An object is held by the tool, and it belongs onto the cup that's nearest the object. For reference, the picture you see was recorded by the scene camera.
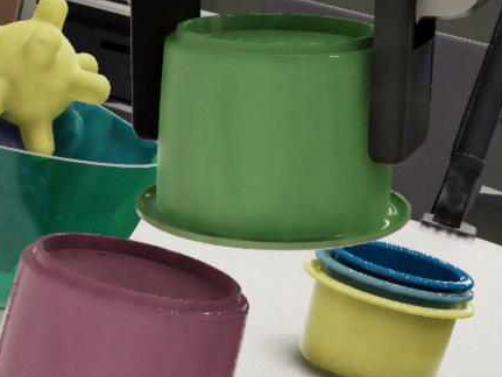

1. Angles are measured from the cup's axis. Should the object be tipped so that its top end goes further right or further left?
right
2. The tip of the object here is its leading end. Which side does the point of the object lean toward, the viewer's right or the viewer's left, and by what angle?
The viewer's right, 12°
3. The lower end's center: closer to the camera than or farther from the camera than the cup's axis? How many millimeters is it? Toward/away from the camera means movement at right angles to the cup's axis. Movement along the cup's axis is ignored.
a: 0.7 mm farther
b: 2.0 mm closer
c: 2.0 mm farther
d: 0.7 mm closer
c
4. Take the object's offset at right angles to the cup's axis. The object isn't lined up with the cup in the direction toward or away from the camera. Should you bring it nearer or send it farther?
Nearer
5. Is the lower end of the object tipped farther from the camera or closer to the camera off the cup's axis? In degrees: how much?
Farther, 6°
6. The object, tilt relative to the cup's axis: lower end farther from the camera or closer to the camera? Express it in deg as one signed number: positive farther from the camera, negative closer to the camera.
6
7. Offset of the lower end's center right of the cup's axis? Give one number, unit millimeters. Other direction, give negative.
23.3
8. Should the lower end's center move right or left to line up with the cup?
Left
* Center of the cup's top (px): (139,264)
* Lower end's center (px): (272,212)
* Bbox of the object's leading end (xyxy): [135, 177, 409, 253]
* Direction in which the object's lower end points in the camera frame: [-0.01, 0.95, 0.32]
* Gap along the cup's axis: 16.6 mm
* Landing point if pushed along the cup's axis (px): (251,290)
